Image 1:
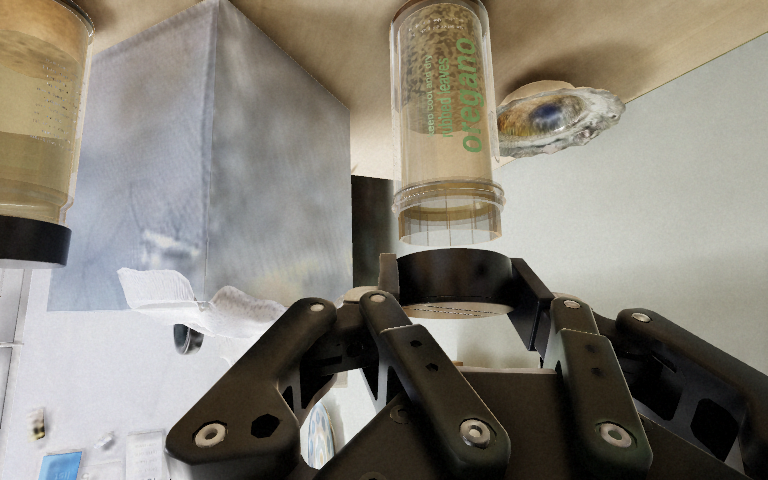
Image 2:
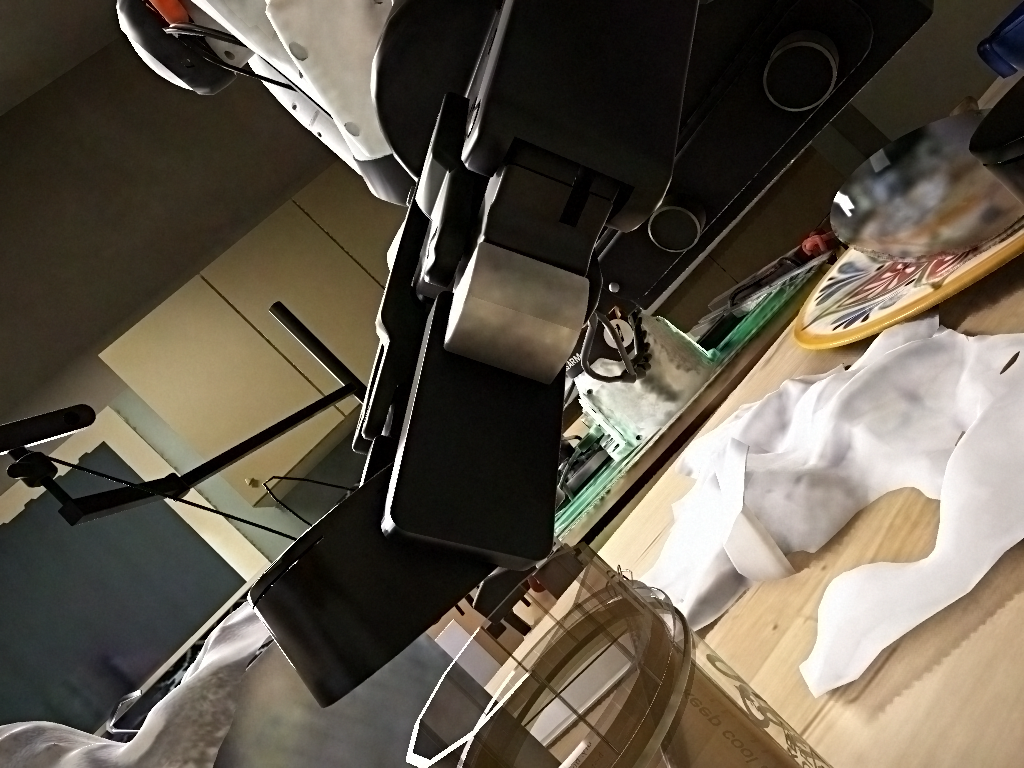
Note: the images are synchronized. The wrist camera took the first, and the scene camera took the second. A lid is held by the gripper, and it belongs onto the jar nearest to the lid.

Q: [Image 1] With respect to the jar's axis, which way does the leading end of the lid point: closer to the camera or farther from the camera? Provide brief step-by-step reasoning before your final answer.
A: If it were straight, the lid would be seen about 84° from end-on
It's seen about 75° from end-on
Its back end leans 84 - 75 = 9° closer to the camera, so its leading end points farther from the camera
Answer: Farther

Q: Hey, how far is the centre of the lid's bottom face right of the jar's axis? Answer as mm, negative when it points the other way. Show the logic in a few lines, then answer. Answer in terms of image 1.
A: Leading end at [449, 265], jar at [449, 239]
Gap along the axis ≈ 11.3 mm
Pushed straight on, it lands at [448, 239]
Its miss has a component of 0.8 px left
Scale that way ≈ 2.35 px/mm
Offset = 0.8 / 2.35 = 0.3 mm
Answer: -0.3

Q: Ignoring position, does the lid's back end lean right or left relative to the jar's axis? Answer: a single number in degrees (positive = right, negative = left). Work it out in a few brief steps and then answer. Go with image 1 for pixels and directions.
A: Leading end at [449, 265]
10 mm back along its center line: [450, 288]
If it were straight, that would be at [450, 288]
The difference has a component of 0.1 px left
At about 2.42 px/mm, that's 0.1 / 2.42 = 0.0 mm
Its back end leans asin(0.0 / 10) = 0° that way
Answer: 0
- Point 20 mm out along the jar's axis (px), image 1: [451, 285]
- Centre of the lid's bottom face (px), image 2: [451, 593]
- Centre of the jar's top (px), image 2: [500, 642]
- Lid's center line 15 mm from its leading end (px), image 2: [395, 522]
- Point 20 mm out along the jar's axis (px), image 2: [413, 557]
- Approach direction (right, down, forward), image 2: [0.72, 0.69, -0.02]
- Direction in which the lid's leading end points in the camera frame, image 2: [0.64, 0.76, -0.13]
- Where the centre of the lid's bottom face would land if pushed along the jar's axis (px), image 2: [500, 641]
